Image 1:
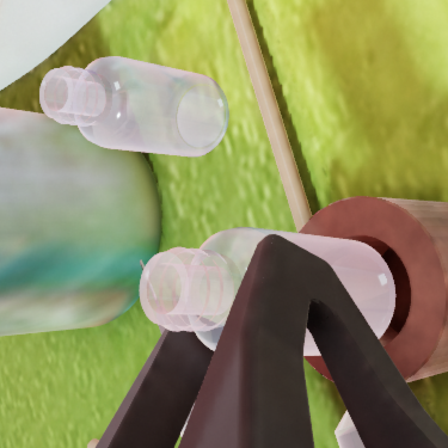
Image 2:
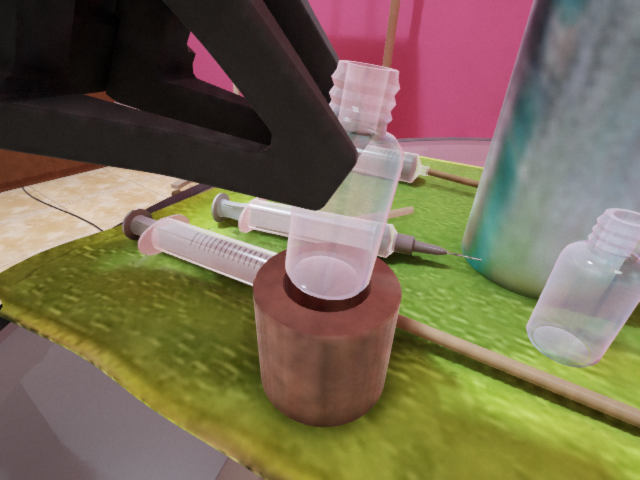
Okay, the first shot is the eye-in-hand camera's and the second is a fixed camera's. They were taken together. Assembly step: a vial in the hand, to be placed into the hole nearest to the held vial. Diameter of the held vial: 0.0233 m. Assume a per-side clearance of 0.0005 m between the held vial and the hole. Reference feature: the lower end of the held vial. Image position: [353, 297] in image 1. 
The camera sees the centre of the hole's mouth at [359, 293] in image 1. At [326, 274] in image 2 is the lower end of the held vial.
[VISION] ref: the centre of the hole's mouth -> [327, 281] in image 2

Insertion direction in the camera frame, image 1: [0.54, 0.00, 0.84]
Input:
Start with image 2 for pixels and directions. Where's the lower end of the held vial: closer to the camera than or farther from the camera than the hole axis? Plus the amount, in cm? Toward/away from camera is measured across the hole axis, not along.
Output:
0.07 cm farther
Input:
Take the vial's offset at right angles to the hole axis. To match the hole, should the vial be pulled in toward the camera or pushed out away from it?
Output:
Pulled in
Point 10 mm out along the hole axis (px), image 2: [328, 250]
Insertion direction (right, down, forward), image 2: [-0.03, 0.85, 0.52]
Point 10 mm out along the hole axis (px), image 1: [333, 296]
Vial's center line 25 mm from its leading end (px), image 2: [343, 191]
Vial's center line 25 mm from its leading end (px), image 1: [273, 293]
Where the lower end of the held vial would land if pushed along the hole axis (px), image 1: [357, 296]
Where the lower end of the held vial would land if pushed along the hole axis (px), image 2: [326, 279]
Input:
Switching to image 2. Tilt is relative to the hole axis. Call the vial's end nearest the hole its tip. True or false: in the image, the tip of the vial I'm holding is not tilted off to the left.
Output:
False
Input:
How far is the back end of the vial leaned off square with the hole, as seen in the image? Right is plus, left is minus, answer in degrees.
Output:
7°
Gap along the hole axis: 0.16 cm
